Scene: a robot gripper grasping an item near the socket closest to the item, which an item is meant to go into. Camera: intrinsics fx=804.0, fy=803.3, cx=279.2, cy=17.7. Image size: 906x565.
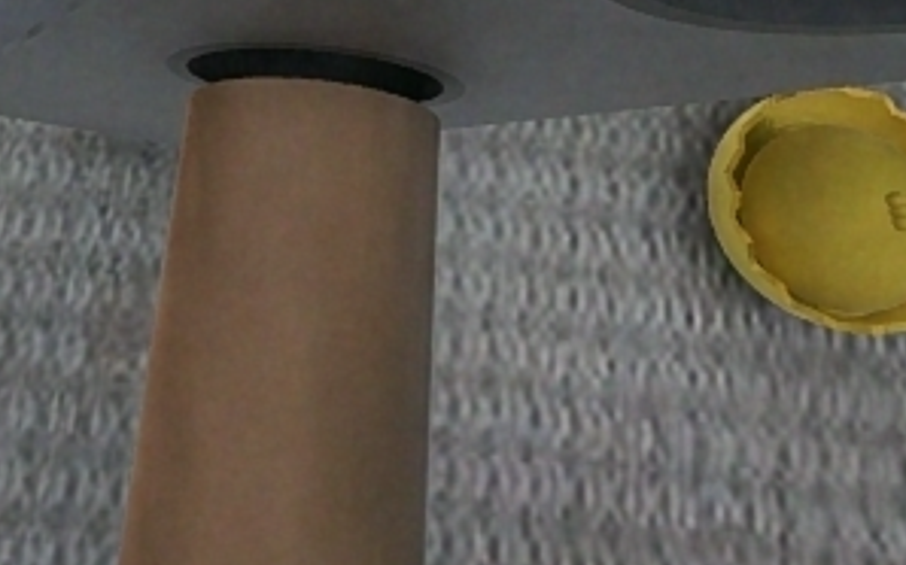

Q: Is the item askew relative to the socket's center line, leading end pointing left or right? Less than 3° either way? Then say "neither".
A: neither

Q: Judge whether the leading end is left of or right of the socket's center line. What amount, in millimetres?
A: Right, 0.2 mm

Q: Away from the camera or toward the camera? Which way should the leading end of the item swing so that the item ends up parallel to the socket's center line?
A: Toward

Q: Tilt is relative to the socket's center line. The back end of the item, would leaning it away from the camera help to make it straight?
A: Yes
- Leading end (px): (313, 113)
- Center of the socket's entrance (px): (313, 81)
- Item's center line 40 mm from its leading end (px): (274, 528)
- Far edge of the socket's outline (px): (311, 104)
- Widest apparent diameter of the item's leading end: 252 px
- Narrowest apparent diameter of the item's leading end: 60 px
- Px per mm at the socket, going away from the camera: 1.8
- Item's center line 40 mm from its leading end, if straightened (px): (276, 520)
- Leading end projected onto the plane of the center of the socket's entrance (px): (315, 81)
